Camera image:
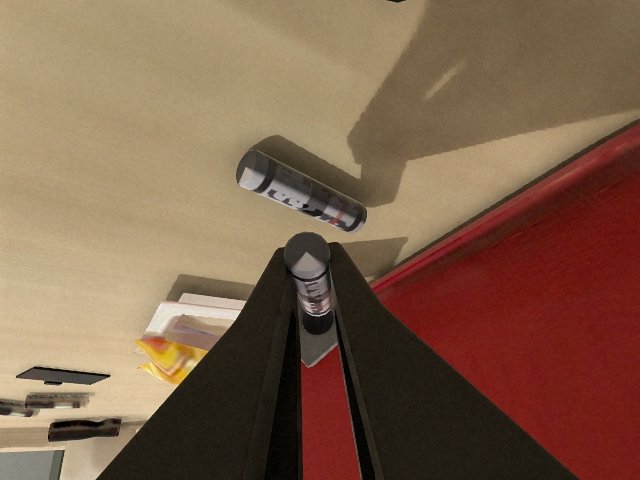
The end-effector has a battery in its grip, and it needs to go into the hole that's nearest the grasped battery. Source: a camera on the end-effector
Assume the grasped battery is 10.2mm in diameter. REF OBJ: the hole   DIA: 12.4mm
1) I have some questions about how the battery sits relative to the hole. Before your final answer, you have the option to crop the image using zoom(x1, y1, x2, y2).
zoom(250, 250, 360, 360)
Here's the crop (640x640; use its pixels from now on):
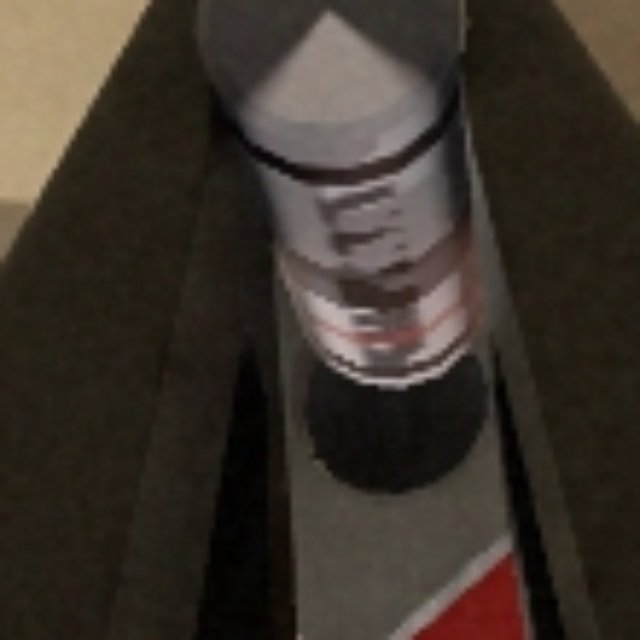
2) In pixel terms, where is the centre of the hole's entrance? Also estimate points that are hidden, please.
(388, 392)
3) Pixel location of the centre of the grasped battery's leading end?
(393, 298)
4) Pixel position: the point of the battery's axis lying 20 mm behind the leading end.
(369, 192)
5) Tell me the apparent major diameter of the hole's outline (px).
205
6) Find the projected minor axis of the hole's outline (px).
197
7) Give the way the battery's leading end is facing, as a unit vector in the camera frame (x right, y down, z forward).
[0.05, 0.38, 0.92]
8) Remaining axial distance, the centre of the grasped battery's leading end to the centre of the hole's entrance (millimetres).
Can't tell exactly when looking along the axis: roughly 11 to 28 mm. A side view would help.
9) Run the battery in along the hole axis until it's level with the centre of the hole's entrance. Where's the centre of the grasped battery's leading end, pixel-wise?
(411, 344)
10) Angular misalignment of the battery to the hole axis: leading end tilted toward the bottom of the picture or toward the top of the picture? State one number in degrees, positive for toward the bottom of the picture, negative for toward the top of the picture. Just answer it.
7
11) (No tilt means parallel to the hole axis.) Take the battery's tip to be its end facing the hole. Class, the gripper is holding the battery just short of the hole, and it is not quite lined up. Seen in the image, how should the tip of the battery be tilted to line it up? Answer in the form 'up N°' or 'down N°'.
up 7°
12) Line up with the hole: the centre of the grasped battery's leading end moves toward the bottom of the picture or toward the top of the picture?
Down
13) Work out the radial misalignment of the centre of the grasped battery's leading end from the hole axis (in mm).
3
